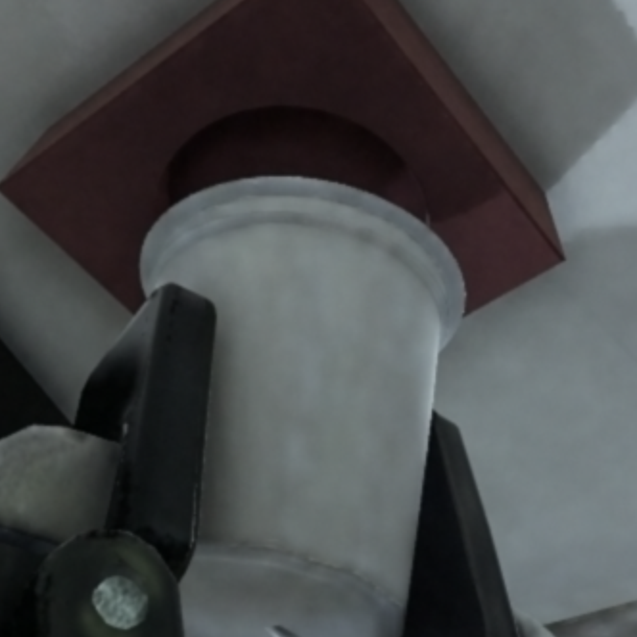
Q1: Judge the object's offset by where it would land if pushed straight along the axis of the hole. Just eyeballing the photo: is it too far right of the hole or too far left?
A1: It's too far right.
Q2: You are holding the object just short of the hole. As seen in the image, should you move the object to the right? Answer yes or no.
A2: No
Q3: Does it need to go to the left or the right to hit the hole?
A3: left
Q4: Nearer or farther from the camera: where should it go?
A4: farther
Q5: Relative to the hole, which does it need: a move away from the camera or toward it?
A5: away
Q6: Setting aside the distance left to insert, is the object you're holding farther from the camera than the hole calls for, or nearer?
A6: Nearer
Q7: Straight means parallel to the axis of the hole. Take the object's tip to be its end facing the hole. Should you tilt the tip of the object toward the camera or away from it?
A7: away
